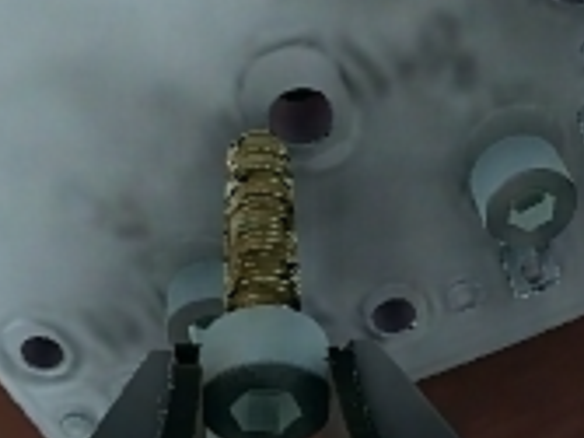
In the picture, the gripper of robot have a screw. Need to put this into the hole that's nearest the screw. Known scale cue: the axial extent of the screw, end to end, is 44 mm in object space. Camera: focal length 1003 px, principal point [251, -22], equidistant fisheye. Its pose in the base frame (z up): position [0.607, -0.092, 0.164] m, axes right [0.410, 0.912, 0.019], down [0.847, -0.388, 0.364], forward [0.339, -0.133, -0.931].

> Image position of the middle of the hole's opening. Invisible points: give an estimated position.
[301, 118]
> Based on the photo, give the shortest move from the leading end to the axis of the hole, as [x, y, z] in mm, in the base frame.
[-1.1, 6.2, 0.0]
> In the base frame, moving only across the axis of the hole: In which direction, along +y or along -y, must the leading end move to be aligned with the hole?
+y
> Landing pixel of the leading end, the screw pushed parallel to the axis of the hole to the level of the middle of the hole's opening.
[259, 143]
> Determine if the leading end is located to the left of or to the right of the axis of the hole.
Left
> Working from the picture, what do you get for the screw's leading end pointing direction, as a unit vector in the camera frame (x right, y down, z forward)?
[-0.01, -0.40, 0.92]
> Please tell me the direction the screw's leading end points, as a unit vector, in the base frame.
[-0.03, 0.02, -1.00]
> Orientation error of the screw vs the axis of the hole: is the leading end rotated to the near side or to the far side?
Near side
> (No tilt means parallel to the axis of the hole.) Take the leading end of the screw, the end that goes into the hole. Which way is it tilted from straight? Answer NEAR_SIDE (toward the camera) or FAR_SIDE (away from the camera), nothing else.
NEAR_SIDE
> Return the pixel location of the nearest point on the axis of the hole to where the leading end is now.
[301, 124]
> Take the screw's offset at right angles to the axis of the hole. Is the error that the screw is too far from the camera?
Yes
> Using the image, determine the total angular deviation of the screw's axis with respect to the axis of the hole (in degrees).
2 degrees
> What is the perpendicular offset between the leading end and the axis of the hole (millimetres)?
6.3 mm
